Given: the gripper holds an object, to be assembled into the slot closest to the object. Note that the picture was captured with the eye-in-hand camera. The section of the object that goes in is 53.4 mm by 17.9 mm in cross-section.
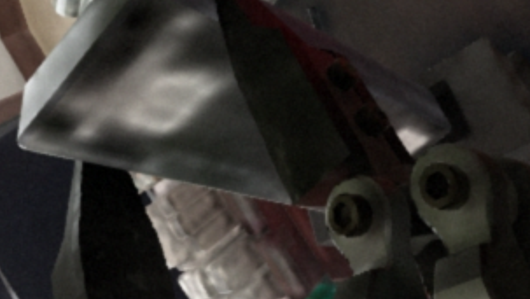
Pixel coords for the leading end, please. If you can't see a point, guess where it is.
(387, 155)

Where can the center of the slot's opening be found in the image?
(389, 144)

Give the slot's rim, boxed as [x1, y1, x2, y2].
[318, 78, 474, 207]

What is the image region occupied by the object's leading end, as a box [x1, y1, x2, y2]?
[328, 91, 456, 216]

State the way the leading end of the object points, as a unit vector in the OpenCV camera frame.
[0.68, 0.36, 0.64]

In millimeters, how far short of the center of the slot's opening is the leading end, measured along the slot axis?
3.5 mm

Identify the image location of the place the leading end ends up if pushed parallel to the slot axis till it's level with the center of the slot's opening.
(391, 156)

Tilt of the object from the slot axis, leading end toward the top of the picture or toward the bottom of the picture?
Down

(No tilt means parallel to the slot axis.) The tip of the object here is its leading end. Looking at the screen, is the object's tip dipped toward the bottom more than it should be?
Yes

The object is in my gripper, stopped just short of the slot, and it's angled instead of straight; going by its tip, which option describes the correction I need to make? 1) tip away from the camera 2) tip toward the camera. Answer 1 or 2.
1

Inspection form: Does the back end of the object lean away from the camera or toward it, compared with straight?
The back end leans 8° away from the camera.

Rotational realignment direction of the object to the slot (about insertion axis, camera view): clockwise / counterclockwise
clockwise

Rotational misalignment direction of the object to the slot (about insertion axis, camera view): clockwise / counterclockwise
counterclockwise

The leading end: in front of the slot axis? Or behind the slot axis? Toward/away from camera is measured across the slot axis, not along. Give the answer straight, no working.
In front

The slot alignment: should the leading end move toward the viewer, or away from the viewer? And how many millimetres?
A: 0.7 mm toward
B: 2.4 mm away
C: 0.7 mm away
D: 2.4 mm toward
B
